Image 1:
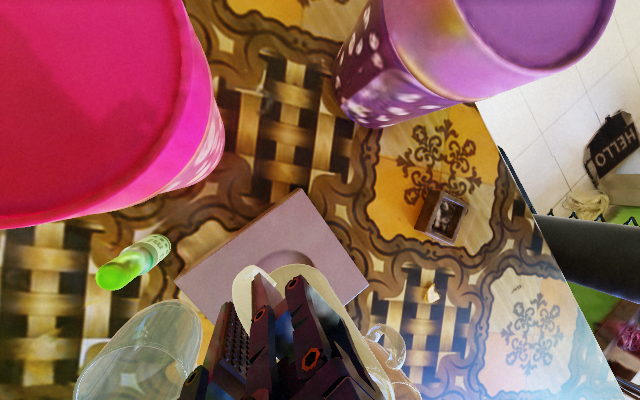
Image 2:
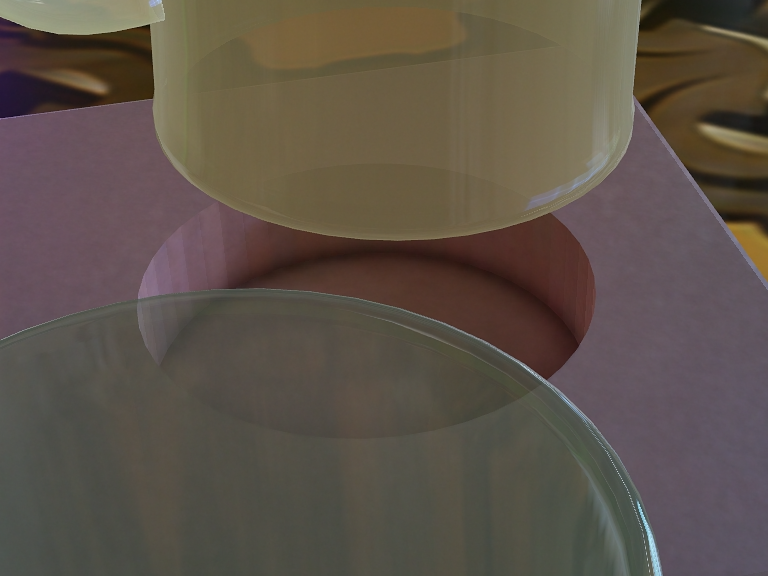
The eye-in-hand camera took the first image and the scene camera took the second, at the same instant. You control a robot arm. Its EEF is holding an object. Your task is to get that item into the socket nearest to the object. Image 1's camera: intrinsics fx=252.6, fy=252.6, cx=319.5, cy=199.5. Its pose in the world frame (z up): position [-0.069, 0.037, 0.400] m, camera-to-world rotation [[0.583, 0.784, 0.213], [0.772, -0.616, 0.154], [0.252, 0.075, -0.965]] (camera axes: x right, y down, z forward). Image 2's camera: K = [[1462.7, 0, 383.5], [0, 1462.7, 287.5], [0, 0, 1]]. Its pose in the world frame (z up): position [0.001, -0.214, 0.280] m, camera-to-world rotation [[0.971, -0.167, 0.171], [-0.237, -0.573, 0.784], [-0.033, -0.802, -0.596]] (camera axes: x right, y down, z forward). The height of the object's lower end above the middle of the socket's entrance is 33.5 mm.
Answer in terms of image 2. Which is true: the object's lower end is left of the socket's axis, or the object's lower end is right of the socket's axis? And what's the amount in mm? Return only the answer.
right, 6.0 mm
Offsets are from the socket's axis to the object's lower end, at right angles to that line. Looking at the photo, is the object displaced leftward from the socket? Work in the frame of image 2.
No
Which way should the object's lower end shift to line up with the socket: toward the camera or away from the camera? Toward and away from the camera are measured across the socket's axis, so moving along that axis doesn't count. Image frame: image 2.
toward
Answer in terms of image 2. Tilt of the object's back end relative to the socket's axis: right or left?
right
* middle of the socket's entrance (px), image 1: (284, 285)
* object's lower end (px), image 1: (293, 302)
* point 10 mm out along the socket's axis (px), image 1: (285, 288)
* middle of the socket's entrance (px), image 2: (366, 283)
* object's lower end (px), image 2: (393, 108)
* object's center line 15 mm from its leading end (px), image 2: (394, 26)
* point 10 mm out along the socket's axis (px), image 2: (363, 237)
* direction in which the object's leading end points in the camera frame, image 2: [-0.01, 0.80, 0.60]
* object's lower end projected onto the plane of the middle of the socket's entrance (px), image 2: (398, 271)
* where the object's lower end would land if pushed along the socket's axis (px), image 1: (288, 288)
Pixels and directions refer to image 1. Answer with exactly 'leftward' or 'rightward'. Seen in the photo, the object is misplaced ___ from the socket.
rightward
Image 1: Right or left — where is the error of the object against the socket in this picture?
Right
